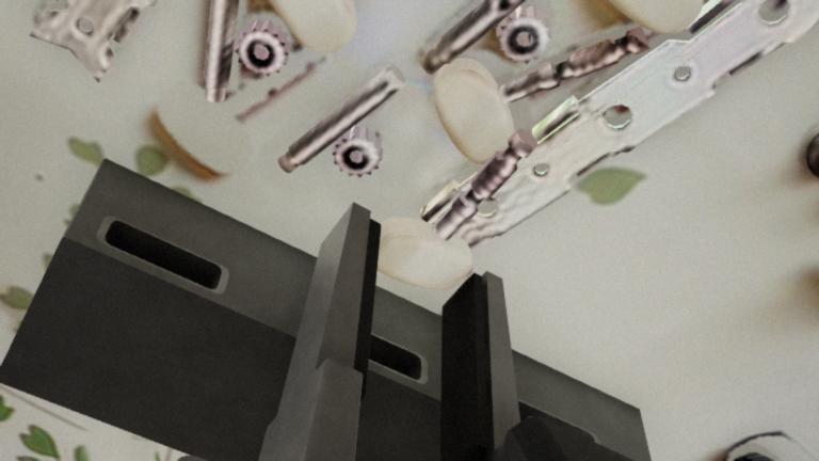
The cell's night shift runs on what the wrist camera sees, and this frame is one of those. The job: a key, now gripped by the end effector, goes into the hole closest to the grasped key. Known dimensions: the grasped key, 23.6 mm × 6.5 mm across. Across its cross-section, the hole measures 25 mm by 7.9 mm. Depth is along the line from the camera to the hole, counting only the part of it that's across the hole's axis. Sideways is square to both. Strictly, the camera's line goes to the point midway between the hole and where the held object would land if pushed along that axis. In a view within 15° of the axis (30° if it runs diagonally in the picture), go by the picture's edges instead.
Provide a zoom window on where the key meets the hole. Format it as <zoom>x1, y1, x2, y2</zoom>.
<zoom>180, 51, 590, 461</zoom>
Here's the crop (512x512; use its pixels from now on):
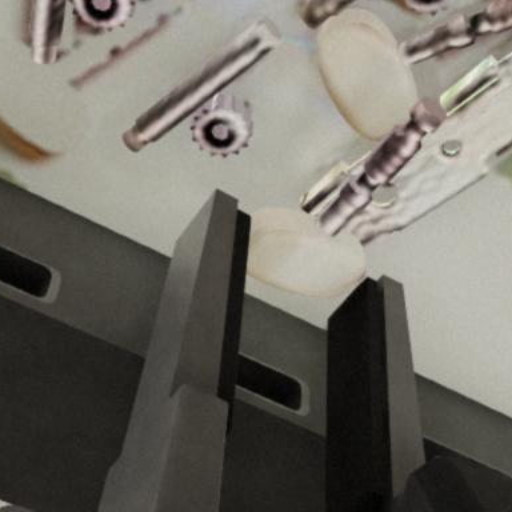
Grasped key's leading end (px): [278, 279]
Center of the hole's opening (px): [242, 371]
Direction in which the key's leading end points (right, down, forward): [-0.56, 0.64, 0.53]
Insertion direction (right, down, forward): [-0.52, 0.67, 0.53]
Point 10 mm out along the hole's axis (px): [270, 336]
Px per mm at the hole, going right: 5.6
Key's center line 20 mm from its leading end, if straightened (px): [342, 198]
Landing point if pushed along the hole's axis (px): [213, 360]
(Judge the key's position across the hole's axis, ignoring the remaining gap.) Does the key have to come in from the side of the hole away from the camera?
No
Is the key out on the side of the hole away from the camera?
No
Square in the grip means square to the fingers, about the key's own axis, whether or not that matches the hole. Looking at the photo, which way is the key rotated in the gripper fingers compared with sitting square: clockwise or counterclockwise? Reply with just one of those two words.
counterclockwise
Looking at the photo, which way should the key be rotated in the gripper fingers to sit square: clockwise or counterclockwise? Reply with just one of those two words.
clockwise
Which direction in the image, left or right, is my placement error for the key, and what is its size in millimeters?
Left, 5.2 mm
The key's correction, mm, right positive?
5.2 mm
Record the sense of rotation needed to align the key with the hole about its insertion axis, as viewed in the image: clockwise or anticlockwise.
clockwise
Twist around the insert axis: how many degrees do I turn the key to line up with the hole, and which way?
14°, clockwise
